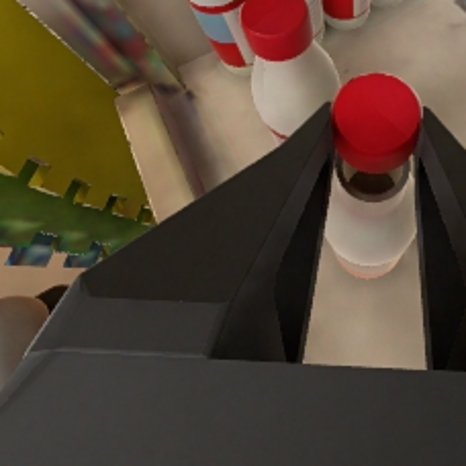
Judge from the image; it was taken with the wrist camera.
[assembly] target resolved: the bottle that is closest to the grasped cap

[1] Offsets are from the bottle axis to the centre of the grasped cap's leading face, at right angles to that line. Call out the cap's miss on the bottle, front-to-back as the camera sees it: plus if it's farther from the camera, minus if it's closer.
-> +9 mm
